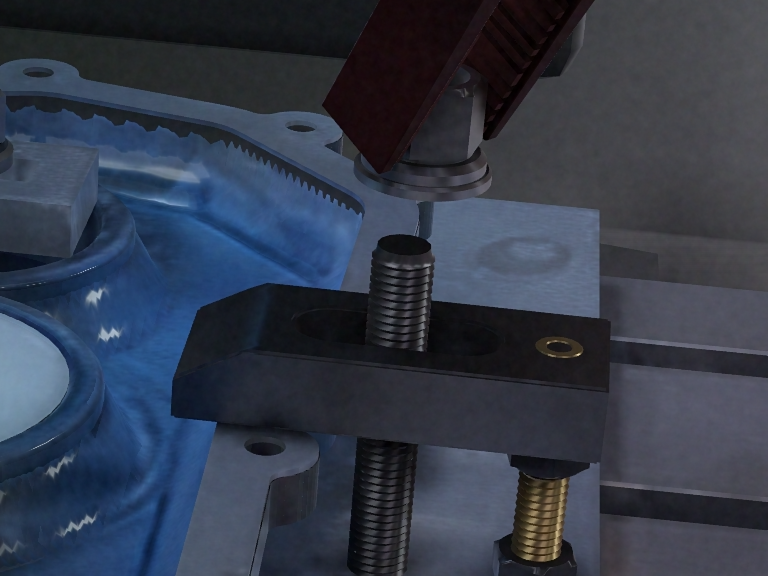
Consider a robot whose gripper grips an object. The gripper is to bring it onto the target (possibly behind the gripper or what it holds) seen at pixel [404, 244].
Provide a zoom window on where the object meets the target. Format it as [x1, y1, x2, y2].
[300, 100, 550, 350]
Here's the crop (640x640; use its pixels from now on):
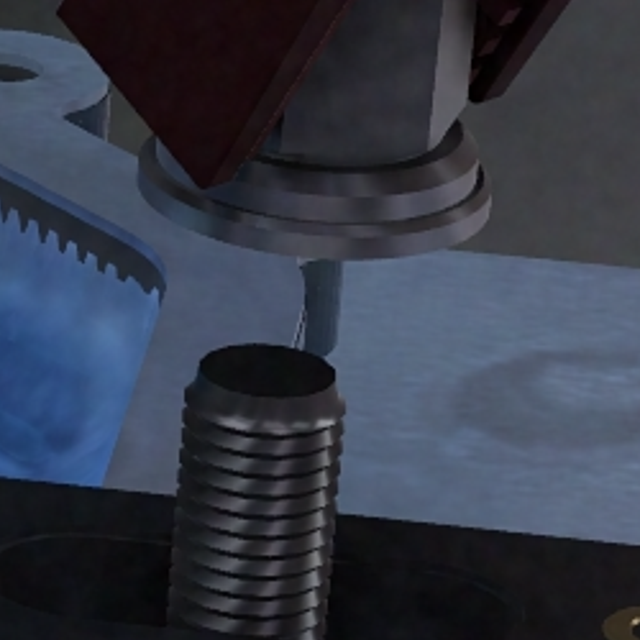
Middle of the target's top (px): [267, 370]
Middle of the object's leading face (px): [313, 193]
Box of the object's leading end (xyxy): [137, 129, 488, 260]
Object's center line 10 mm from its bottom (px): [323, 89]
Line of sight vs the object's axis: 69°
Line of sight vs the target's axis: 67°
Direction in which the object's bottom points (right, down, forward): [-0.08, 0.91, 0.40]
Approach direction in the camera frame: [-0.07, 0.91, 0.40]
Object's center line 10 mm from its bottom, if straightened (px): [322, 89]
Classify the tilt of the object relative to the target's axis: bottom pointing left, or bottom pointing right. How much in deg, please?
1° left
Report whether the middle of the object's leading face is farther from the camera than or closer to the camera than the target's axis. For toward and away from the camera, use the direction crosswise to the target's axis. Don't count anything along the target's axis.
Farther
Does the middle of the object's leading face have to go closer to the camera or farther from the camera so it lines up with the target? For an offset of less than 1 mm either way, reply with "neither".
Closer
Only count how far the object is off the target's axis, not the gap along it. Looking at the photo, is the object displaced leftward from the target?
No
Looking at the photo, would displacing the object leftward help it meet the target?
Yes
